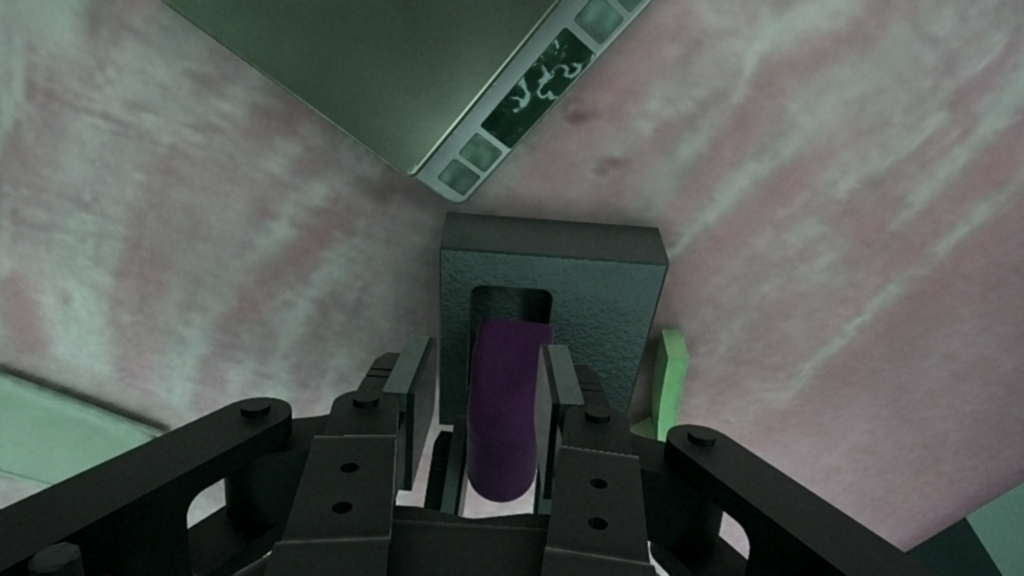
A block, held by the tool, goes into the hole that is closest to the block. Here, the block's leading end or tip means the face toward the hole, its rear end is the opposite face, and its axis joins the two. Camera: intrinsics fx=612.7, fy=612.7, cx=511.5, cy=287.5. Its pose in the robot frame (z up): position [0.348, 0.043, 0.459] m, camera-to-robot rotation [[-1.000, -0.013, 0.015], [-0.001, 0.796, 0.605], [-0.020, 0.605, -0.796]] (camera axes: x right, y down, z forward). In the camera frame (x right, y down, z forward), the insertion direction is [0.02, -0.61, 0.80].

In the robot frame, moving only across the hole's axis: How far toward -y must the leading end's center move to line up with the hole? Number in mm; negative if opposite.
5
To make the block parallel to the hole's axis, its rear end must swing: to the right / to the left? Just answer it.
right
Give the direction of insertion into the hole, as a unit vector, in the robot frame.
[0.00, 0.00, -1.00]
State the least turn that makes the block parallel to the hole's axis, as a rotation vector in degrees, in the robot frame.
[4, -5, 0]
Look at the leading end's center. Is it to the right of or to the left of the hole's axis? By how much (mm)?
3 mm right
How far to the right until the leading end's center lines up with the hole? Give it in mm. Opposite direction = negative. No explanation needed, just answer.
-3
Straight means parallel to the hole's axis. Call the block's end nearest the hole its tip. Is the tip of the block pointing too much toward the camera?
Yes
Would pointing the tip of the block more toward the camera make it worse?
Yes
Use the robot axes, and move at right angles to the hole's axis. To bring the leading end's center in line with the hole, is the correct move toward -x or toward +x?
+x
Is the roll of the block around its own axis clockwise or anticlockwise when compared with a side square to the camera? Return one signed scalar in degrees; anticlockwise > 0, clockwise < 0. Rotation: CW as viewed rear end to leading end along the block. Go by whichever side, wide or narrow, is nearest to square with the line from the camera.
3
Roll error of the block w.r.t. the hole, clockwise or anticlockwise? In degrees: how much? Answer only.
1° anticlockwise
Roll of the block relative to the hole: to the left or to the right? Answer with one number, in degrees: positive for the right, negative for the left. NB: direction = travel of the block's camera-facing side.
-1
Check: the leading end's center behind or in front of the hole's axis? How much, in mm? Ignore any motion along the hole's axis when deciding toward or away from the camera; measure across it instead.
5 mm behind
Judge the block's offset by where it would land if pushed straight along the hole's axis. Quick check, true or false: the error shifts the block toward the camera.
False
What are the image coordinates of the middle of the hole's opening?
(506, 353)
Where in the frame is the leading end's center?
(512, 377)
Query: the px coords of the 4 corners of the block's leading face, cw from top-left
(479, 315), (555, 323), (541, 429), (477, 421)
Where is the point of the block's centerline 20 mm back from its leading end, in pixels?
(506, 418)
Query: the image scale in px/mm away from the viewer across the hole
1.8
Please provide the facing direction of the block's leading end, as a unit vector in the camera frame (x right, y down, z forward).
[0.11, -0.66, 0.74]
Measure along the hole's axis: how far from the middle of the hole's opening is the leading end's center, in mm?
8 mm
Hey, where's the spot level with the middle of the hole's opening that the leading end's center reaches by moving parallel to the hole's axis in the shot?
(513, 362)
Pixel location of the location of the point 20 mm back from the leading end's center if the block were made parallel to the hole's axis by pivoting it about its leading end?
(511, 416)
